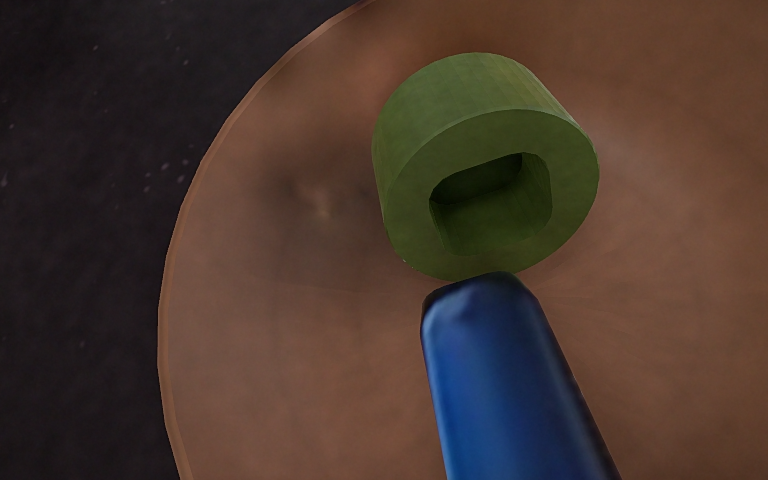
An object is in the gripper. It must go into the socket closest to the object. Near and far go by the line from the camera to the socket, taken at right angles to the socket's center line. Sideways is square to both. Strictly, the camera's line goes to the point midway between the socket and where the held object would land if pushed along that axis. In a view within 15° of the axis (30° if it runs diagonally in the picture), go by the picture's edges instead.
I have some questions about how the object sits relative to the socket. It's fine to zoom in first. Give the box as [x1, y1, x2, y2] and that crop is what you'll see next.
[300, 40, 740, 480]
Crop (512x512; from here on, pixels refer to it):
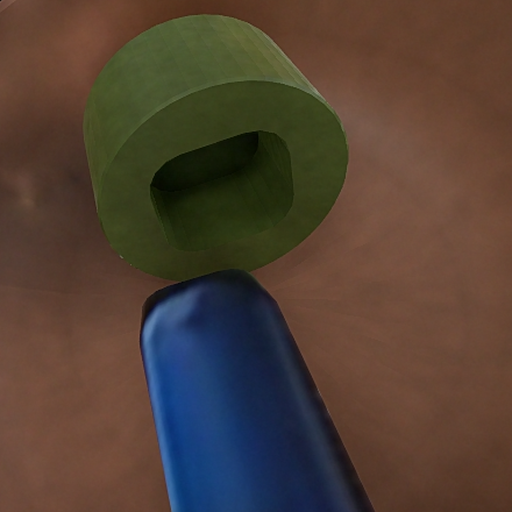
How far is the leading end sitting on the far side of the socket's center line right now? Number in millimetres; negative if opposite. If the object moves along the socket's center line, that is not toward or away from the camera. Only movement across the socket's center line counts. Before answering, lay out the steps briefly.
Leading end at [199, 300], socket at [223, 196]
Gap along the axis ≈ 21.1 mm
Pushed straight in, it lands at [173, 224]
Its miss has a component of 8.2 px to the far side
Scale that way ≈ 3.57 px/mm
Offset = 8.2 / 3.57 = 2.3 mm
=> 2.3
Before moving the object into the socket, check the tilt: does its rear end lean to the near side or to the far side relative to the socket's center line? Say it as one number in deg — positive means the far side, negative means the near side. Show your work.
Leading end at [199, 300]
30 mm back along its center line: [254, 470]
If it were straight, that would be at [254, 462]
The difference has a component of 9.3 px to the far side
At about 3.05 px/mm, that's 9.3 / 3.05 = 3.0 mm
Its rear end leans asin(3.0 / 30) = 6° that way, so its leading end points to the near side
=> 6
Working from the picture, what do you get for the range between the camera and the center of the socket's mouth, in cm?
11.4 cm
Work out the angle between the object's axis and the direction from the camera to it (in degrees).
57°
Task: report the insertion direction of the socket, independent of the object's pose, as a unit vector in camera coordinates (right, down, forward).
[-0.12, -0.66, 0.74]
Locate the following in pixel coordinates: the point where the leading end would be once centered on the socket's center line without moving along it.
[258, 270]
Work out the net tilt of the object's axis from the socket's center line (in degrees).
6°
